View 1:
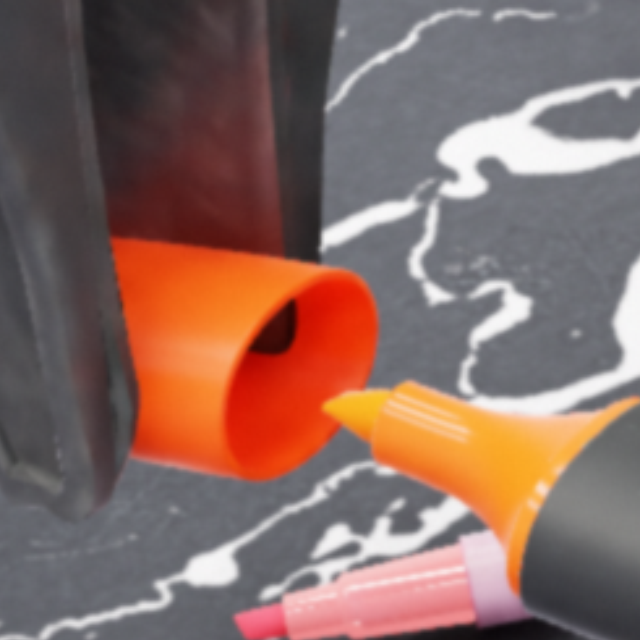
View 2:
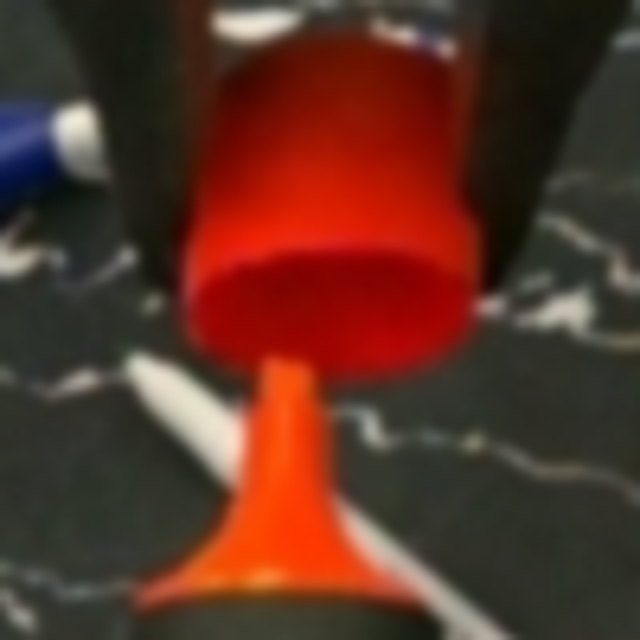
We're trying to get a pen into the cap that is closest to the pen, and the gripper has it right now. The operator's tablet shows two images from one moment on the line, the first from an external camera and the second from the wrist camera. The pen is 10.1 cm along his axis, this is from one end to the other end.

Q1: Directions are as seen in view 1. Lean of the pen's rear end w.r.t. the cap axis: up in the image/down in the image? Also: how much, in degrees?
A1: 10 degrees down
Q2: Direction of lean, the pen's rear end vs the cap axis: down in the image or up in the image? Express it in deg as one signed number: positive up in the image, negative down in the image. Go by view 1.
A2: -10
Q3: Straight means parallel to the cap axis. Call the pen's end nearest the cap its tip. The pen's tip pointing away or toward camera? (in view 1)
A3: toward
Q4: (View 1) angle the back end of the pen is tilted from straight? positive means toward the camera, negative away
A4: -6°
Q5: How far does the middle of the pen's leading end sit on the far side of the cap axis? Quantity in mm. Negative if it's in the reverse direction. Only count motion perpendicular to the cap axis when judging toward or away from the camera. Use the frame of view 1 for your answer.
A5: -3
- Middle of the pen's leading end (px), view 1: (332, 398)
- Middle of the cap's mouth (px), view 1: (301, 374)
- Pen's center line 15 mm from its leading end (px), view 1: (476, 455)
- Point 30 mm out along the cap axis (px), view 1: (591, 426)
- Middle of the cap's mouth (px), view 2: (330, 315)
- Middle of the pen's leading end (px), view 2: (288, 358)
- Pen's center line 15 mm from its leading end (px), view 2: (284, 504)
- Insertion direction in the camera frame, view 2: [0.08, -0.83, 0.55]
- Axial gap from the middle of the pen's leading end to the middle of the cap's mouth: 6 mm
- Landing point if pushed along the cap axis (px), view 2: (290, 315)
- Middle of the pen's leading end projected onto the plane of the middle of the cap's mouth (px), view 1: (279, 388)
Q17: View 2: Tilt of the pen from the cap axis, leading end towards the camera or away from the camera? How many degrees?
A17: 12 degrees towards
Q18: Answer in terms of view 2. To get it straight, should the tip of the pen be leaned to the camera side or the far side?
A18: Lean it 12° to the far side.
